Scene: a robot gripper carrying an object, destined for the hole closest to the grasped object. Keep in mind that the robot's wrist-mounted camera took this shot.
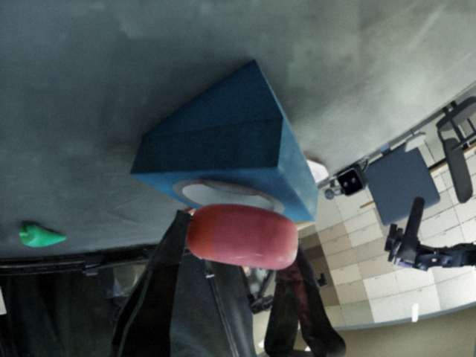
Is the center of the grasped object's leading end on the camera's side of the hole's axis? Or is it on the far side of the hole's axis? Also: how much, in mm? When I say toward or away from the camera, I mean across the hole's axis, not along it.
Hard to tell from this view: probably between 38.0 mm to the camera's side and 27.0 mm to the camera's side. I'd look again from closer, or from another side.

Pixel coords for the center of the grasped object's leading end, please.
[246, 216]

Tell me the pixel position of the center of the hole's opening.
[227, 201]

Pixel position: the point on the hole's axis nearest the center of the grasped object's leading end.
[223, 221]

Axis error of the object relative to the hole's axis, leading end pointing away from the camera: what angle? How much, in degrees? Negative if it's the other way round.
0.8

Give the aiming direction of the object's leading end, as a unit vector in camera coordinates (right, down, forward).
[0.16, -0.92, 0.37]

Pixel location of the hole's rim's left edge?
[182, 192]

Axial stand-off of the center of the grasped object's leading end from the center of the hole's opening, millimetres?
14.2 mm

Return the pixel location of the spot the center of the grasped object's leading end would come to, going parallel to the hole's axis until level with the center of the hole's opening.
[250, 191]

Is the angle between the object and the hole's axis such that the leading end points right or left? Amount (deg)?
Left, 1.1 deg
